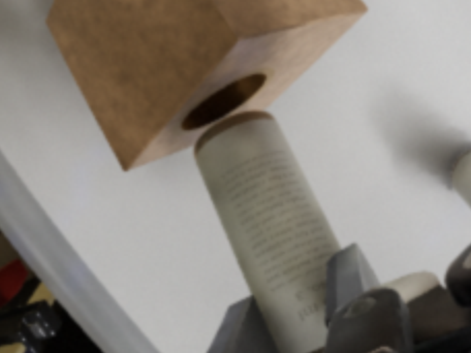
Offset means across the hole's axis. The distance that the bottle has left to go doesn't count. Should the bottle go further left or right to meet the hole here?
right

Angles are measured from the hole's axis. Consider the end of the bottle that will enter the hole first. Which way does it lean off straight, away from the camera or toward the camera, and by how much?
Away from the camera, 14.0°

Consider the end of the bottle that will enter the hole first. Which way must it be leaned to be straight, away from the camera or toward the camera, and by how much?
Toward the camera, 14.0°

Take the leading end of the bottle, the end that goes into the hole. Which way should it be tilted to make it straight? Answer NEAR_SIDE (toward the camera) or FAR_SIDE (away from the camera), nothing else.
NEAR_SIDE

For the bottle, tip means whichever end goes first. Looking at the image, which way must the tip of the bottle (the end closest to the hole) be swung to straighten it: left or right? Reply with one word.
left

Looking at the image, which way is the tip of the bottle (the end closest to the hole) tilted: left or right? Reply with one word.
right

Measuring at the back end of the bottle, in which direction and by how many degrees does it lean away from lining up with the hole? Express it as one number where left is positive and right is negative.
+6.2°
